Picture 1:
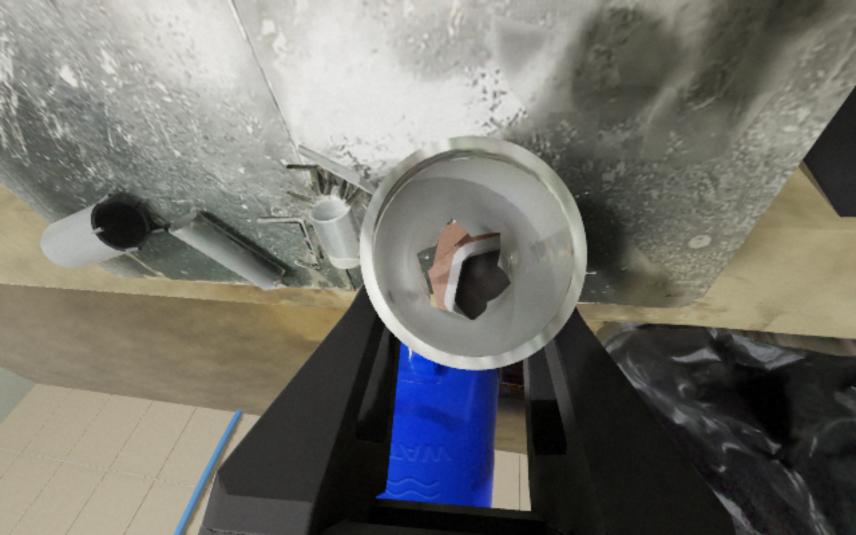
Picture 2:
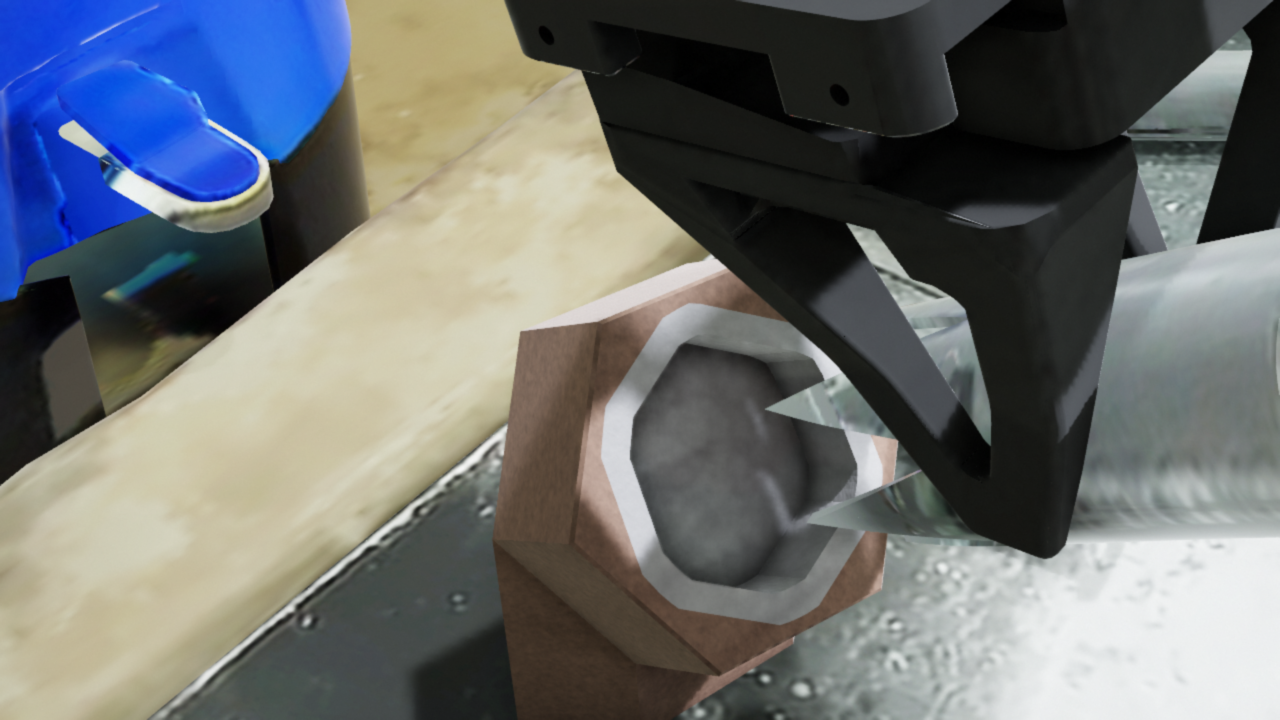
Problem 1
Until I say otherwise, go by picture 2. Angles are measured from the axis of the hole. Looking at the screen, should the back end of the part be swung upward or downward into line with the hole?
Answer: downward
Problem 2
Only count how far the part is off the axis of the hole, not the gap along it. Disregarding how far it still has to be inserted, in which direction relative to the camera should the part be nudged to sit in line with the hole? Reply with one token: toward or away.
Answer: toward
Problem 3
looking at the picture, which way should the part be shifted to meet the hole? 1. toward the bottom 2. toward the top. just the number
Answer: 1
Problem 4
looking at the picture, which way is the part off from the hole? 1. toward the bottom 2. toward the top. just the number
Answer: 2
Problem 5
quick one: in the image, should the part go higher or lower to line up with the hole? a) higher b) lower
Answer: b
